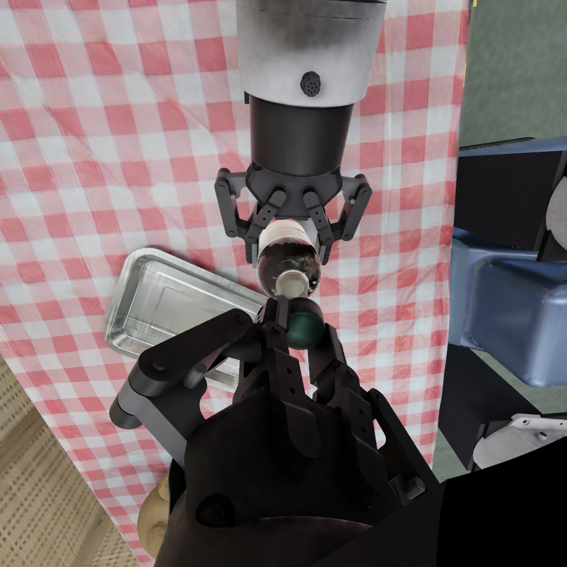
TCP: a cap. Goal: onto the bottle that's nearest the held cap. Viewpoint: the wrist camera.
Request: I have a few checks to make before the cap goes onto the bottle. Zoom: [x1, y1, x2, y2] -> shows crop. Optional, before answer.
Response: [250, 270, 350, 370]
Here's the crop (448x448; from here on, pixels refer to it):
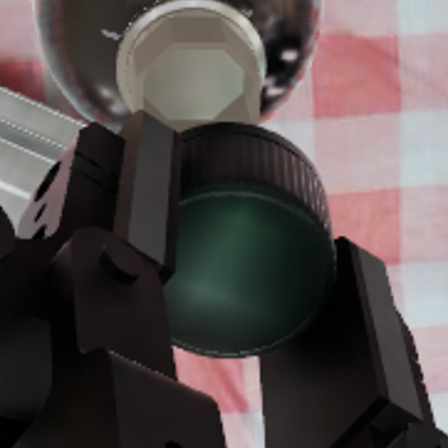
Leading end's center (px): (226, 210)
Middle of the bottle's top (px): (198, 101)
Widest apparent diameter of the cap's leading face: 200 px
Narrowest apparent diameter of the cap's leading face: 173 px
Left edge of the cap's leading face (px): (129, 226)
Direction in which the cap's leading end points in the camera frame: [0.04, -0.41, 0.91]
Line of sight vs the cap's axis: 31°
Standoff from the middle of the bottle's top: 43.9 mm
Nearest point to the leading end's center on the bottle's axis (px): (223, 222)
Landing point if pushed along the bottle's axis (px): (201, 91)
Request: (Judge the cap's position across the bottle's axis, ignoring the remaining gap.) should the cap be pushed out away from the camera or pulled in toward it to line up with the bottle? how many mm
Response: pushed out away from the camera, 1.9 mm
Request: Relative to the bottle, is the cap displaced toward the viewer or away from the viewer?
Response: Toward the viewer
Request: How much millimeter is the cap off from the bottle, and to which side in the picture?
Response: 0.9 mm to the right
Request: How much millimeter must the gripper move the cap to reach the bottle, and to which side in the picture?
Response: 0.9 mm to the left
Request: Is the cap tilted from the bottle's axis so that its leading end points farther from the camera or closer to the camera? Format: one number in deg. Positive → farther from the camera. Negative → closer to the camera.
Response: -1
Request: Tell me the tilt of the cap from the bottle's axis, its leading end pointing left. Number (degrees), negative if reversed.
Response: -5
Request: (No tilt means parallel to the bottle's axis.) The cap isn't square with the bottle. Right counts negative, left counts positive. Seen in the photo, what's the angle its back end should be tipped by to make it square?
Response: -5°
